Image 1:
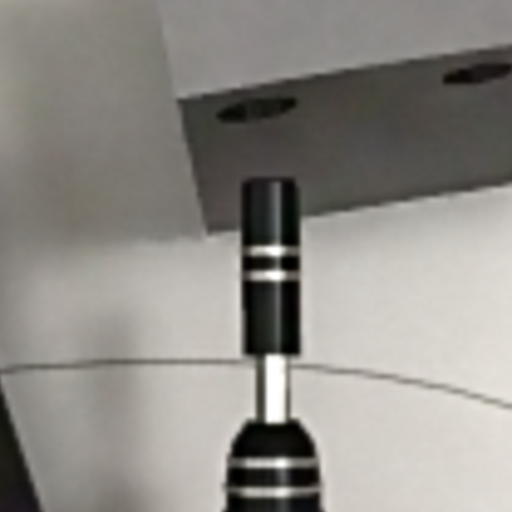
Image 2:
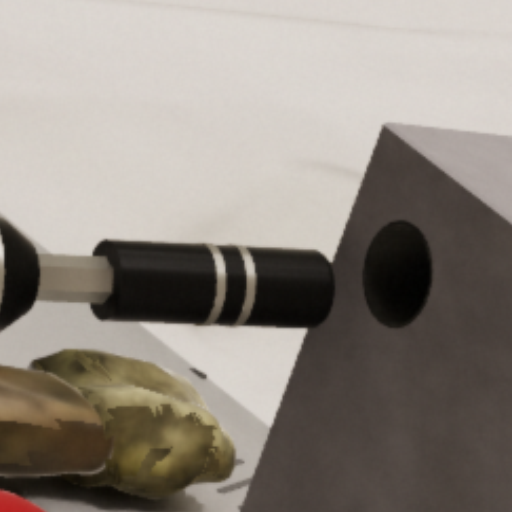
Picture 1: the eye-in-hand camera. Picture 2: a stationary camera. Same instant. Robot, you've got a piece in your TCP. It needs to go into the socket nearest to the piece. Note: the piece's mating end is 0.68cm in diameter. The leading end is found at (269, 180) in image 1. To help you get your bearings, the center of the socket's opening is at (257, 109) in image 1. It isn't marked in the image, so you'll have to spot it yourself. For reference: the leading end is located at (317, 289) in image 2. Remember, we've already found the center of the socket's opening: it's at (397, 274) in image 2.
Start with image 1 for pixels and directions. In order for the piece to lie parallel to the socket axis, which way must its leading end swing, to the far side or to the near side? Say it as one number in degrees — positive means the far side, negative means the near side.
6

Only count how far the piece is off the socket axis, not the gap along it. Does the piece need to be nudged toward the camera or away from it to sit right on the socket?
Toward it

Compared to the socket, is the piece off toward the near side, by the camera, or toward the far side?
Toward the far side, 2 mm.

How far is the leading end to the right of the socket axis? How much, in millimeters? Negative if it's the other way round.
0
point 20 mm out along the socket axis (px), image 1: (292, 285)
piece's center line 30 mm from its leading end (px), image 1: (273, 451)
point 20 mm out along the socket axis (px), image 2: (209, 259)
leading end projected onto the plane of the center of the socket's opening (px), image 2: (388, 294)
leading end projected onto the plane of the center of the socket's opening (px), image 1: (256, 114)
